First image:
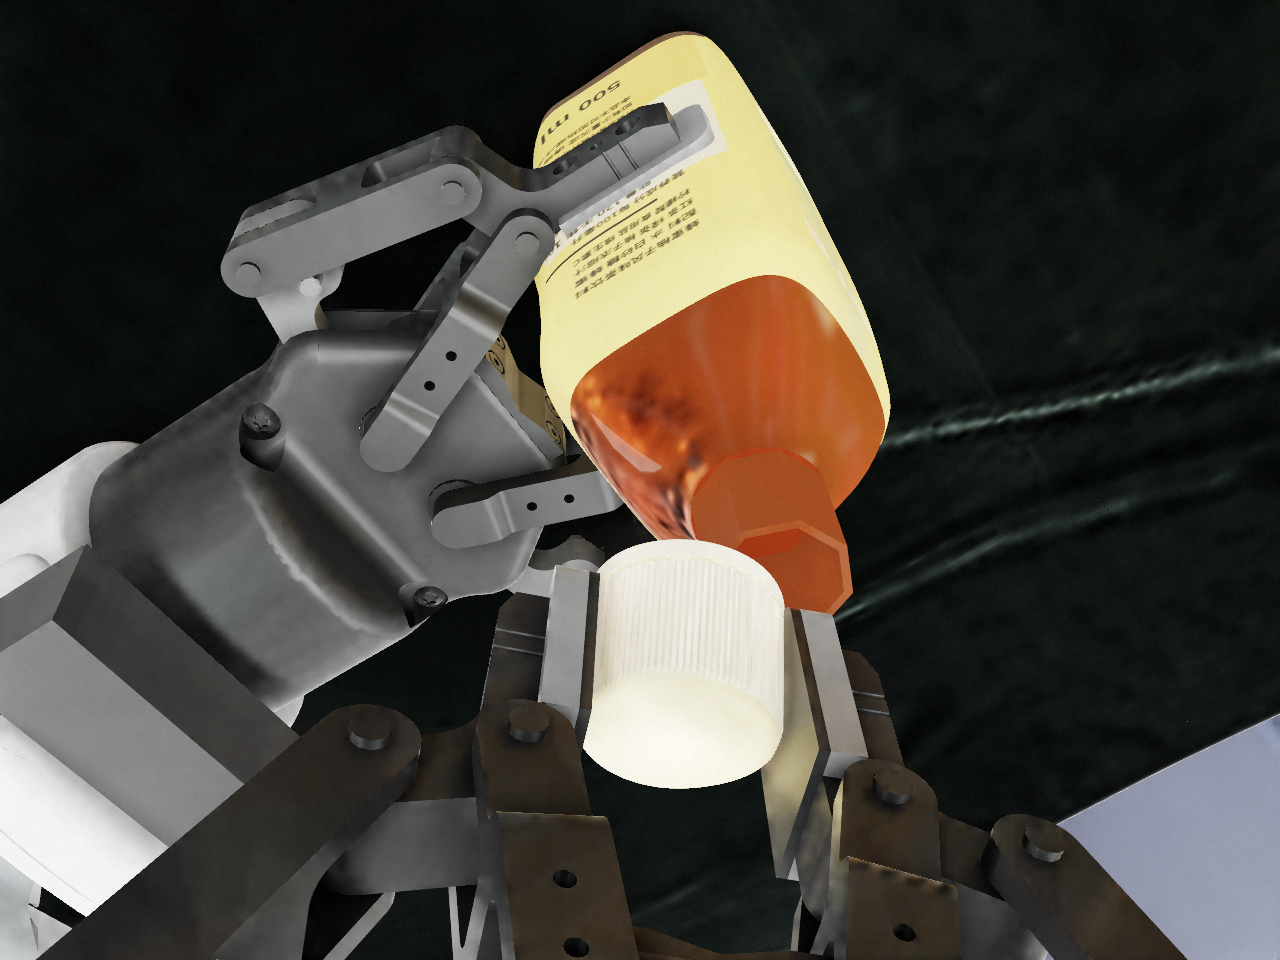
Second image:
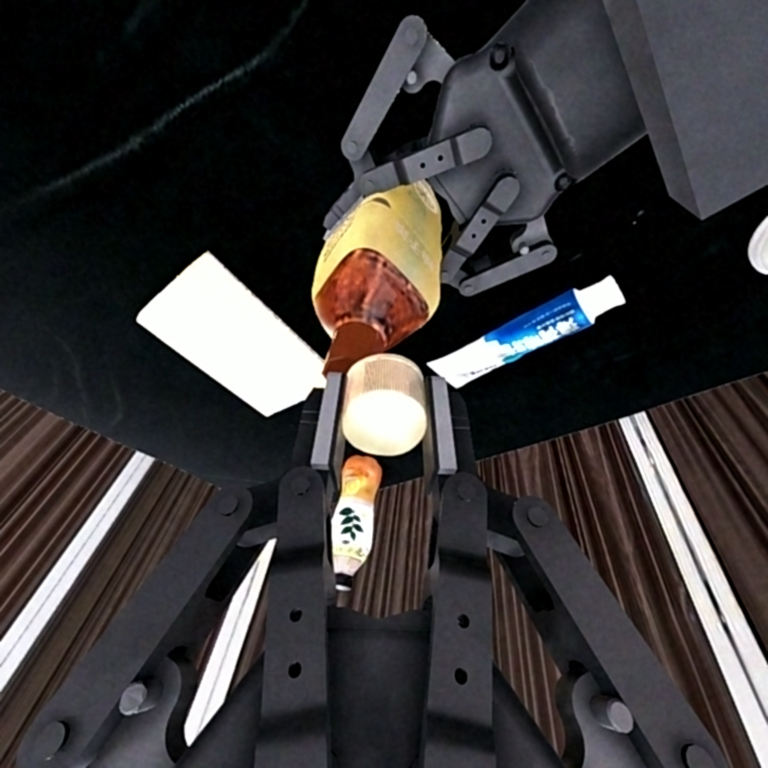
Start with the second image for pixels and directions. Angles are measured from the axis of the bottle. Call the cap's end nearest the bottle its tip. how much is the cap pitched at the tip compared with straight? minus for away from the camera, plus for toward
-15°

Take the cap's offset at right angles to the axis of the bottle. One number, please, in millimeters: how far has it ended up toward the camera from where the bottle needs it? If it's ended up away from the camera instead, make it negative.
+5 mm

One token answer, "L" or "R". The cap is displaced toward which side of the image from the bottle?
R

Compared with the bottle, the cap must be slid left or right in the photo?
Left

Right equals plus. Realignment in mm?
-15 mm

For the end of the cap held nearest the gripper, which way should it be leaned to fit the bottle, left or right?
left

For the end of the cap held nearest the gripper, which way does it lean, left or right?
right
